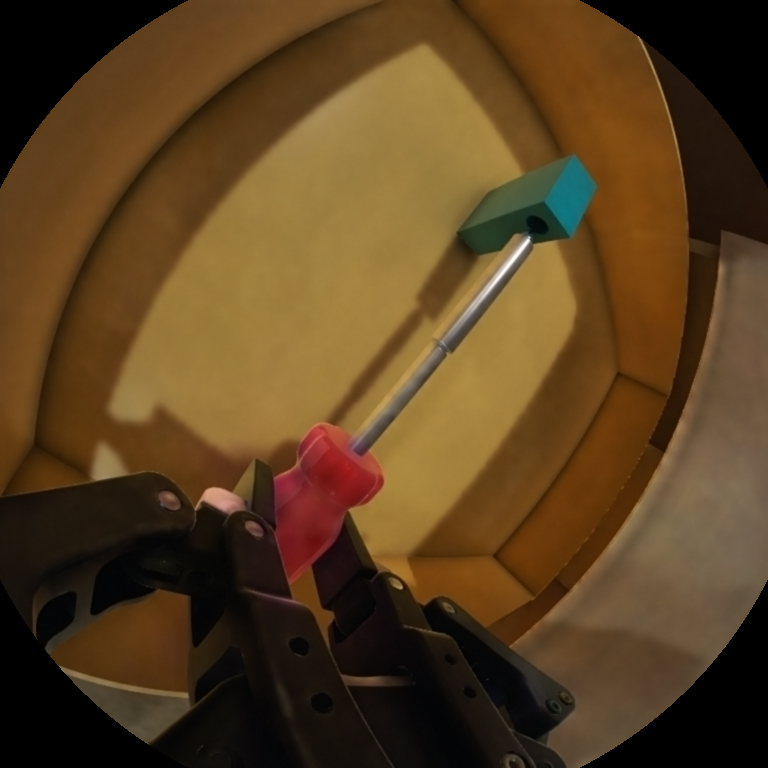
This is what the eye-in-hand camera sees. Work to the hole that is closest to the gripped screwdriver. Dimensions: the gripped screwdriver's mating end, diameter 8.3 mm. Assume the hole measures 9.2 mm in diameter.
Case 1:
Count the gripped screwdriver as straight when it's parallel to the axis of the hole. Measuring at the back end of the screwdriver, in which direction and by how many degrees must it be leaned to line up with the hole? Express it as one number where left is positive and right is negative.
-4°
